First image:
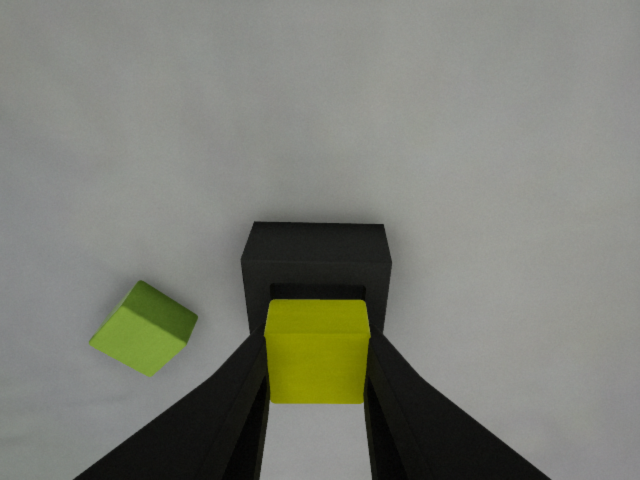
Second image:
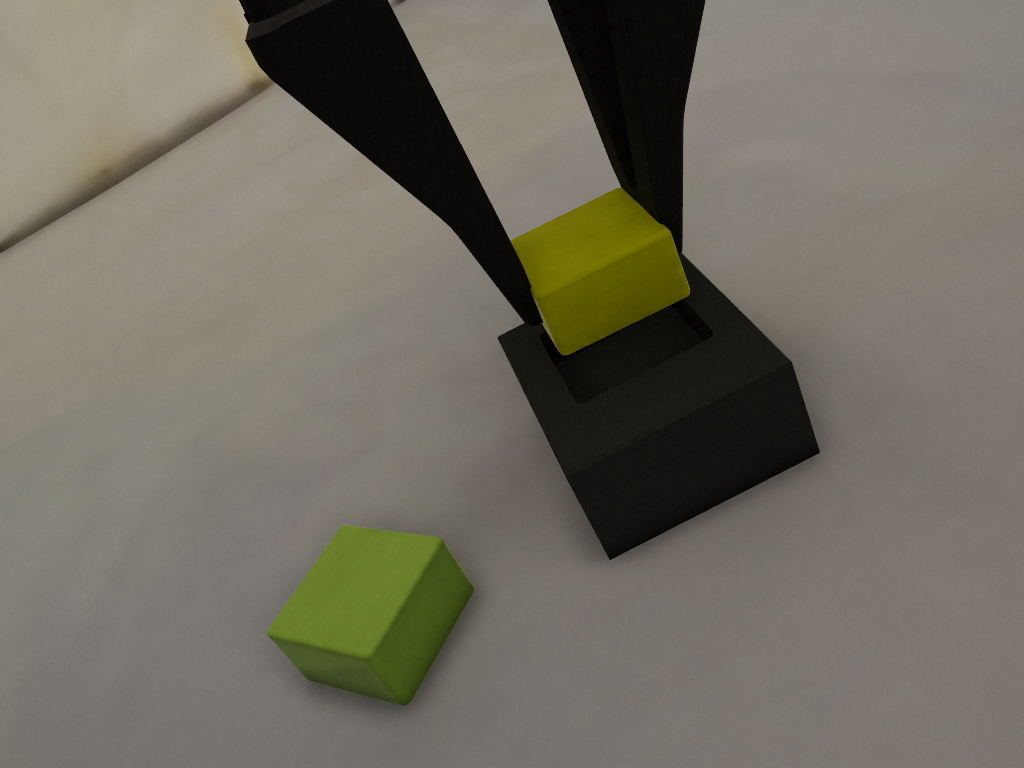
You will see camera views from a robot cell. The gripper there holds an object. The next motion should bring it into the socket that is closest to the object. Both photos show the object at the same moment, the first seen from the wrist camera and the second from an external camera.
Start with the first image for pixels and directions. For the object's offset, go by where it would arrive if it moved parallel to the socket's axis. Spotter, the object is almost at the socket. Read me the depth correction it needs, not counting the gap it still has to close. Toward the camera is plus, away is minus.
-2.2 mm
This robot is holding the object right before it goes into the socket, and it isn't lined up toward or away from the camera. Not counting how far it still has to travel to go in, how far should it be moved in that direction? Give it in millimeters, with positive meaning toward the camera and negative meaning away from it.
-2.2 mm
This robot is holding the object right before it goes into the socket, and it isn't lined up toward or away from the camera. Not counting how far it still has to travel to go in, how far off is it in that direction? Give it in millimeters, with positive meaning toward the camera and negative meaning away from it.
+2.2 mm
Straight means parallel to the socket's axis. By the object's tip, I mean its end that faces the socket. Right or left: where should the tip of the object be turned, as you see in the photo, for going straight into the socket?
right
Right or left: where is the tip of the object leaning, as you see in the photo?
left
